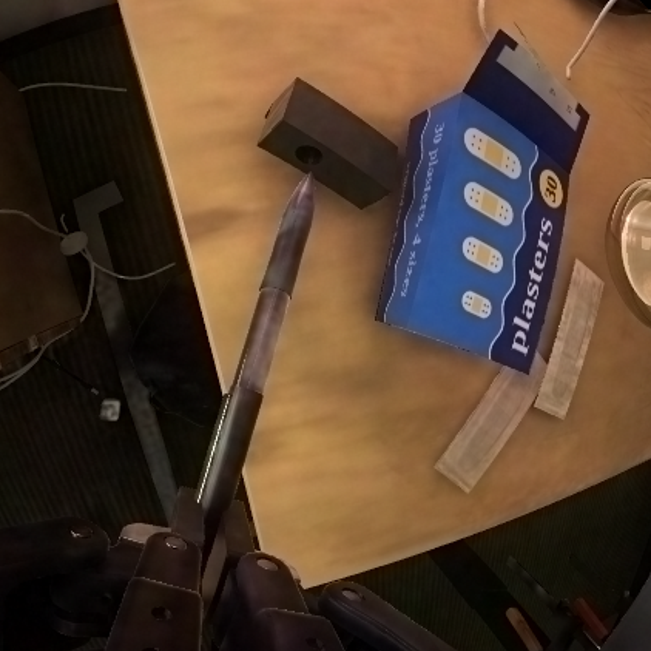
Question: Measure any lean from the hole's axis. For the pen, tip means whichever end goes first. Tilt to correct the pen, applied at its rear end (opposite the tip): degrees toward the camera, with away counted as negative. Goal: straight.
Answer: 4°

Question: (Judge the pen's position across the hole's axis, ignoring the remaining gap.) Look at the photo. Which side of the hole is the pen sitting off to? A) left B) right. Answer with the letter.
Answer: B
